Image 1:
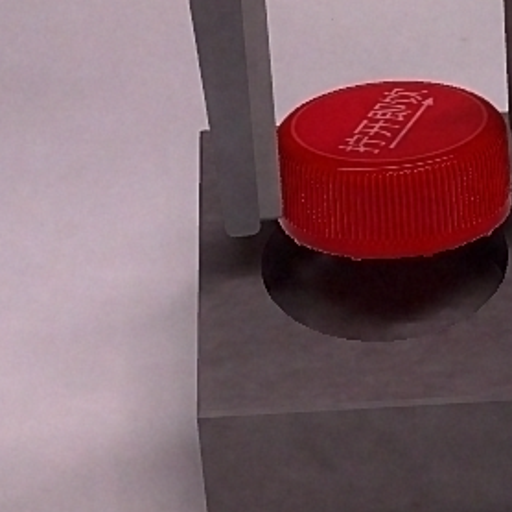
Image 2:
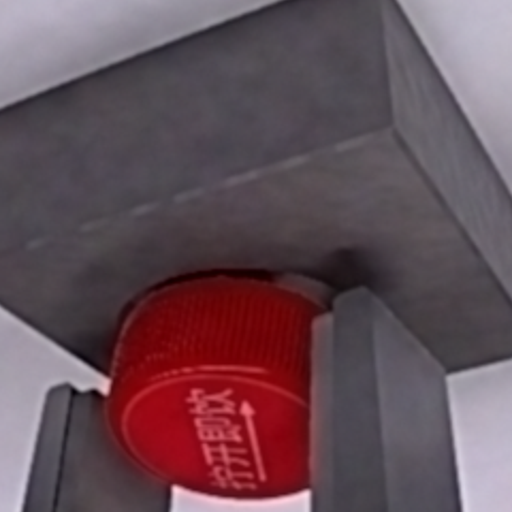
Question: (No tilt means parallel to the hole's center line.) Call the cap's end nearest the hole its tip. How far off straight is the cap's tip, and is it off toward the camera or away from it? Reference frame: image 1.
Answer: 15°, toward the camera

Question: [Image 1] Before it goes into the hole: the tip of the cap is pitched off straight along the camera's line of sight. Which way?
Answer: Toward the lens

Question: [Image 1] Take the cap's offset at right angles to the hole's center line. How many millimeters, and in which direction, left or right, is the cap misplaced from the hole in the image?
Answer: 1.7 mm, right

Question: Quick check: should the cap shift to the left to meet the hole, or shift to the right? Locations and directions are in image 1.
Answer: It should shift to the left.

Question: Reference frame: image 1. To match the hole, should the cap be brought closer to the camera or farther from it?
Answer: Closer

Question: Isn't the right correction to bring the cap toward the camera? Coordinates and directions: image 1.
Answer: Yes

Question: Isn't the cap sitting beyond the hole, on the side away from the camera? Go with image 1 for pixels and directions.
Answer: Yes
